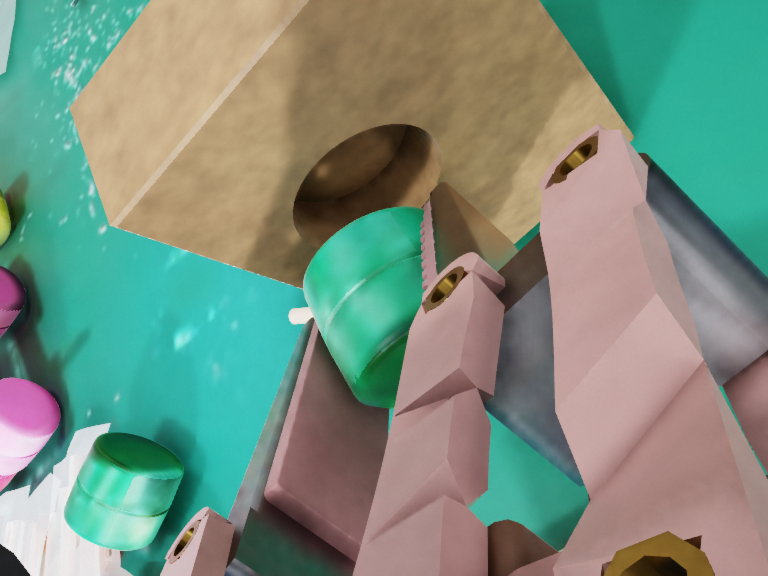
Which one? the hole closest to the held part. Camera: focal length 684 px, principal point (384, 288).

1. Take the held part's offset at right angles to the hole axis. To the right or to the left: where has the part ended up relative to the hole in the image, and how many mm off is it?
To the left, 6.8 mm
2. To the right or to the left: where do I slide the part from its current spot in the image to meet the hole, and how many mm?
To the right, 6.8 mm
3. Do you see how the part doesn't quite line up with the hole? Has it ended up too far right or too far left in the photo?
It's ended up too far left.
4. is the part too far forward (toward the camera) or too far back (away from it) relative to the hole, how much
too far back, 6.1 mm
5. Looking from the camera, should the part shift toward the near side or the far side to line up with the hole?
Near side
